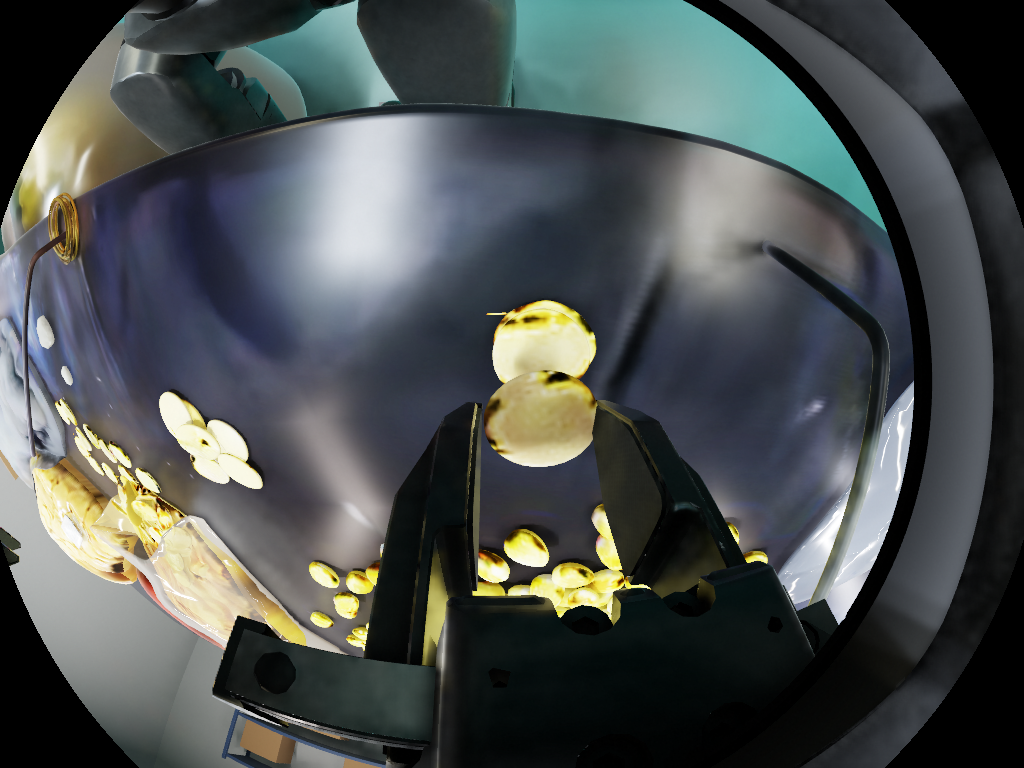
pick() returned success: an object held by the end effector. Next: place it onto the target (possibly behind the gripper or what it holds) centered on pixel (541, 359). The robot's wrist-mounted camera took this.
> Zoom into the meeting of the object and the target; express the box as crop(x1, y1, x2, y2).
crop(430, 260, 700, 530)
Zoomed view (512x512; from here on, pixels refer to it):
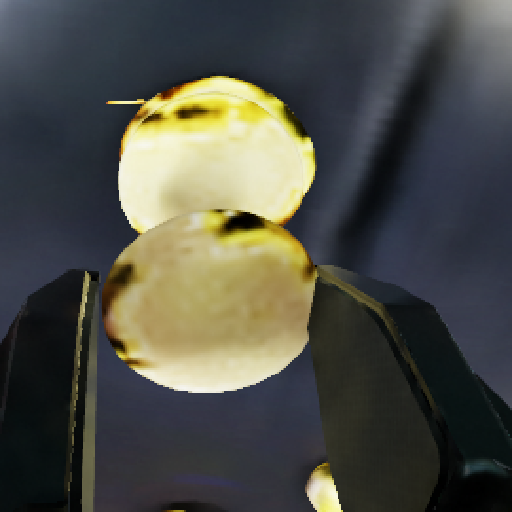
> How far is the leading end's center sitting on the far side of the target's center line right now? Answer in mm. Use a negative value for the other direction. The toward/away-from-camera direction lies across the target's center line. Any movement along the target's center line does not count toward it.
6
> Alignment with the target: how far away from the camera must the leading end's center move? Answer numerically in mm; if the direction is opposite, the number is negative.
-6
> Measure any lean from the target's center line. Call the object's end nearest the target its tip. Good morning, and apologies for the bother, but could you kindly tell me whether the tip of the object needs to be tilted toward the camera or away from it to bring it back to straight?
Toward
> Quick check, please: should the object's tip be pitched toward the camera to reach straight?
Yes
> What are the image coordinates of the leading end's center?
(213, 301)
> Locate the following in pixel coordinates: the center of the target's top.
(211, 188)
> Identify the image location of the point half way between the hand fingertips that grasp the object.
(208, 279)
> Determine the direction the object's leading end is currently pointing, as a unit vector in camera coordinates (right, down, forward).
[0.06, -0.44, 0.90]
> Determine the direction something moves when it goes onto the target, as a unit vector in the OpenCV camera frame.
[0.05, -0.54, 0.84]
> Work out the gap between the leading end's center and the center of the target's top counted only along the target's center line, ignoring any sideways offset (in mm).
25
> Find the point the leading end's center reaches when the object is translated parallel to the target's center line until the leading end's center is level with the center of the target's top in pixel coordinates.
(210, 216)
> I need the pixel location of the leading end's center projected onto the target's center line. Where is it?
(214, 270)
